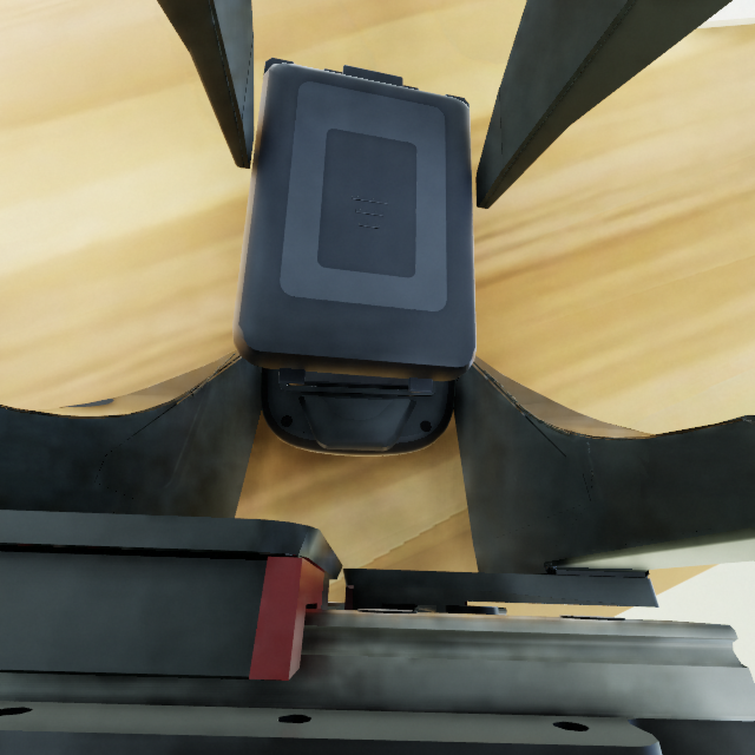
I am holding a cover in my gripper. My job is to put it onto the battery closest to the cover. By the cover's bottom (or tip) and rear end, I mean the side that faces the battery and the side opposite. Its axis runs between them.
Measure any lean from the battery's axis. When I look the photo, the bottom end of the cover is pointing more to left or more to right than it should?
left
